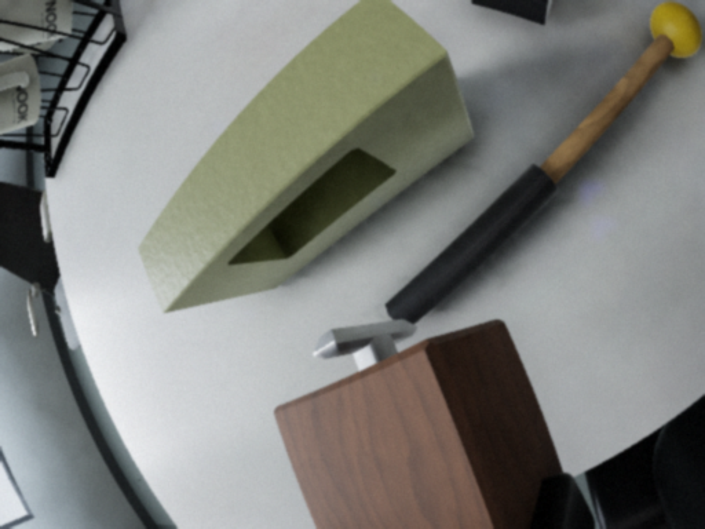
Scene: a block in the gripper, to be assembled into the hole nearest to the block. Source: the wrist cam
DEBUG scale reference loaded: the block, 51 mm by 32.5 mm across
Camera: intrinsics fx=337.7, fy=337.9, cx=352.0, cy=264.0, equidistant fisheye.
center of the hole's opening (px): (314, 215)
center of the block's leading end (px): (365, 327)
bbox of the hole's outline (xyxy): [224, 146, 398, 265]
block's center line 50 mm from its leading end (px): (440, 521)
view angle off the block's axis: 79°
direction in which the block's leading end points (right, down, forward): [-0.34, -0.86, 0.38]
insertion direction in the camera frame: [-0.52, -0.84, 0.17]
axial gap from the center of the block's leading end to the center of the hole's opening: 36.6 mm
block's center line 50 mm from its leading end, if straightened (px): (466, 487)
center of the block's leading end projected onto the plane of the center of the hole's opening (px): (289, 200)
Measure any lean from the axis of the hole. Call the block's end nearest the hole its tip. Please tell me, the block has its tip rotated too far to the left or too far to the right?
Too far to the right.
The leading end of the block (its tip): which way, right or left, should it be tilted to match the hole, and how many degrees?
Left, 10°
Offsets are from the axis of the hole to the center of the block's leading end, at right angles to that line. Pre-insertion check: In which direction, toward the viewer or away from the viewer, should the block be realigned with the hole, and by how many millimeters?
Away from the viewer, 18.6 mm
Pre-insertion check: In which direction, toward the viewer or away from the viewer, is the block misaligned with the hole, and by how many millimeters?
Toward the viewer, 18.6 mm
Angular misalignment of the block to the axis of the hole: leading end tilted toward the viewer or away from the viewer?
away
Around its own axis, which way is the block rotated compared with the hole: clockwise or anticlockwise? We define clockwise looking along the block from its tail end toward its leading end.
anticlockwise
